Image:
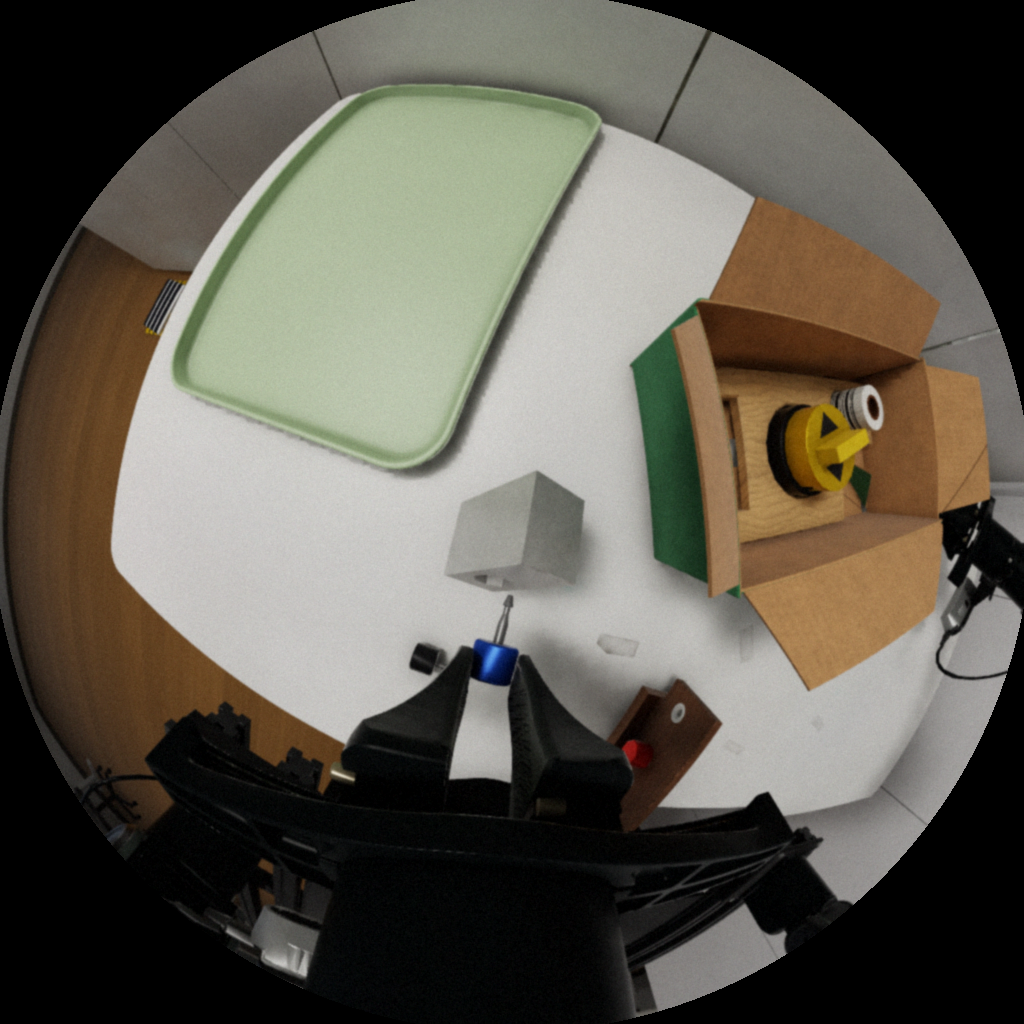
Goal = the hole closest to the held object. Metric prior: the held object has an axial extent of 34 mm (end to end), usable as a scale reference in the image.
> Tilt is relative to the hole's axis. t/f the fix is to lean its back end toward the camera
true

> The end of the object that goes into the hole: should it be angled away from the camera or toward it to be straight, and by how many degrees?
Away from the camera, 6°
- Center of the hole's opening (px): [494, 581]
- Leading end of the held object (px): [510, 595]
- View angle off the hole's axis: 78°
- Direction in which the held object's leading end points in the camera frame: [0.25, -0.92, 0.30]
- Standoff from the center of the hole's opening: 5.0 mm
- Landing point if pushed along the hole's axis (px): [513, 582]
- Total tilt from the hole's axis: 8°
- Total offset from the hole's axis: 8.4 mm
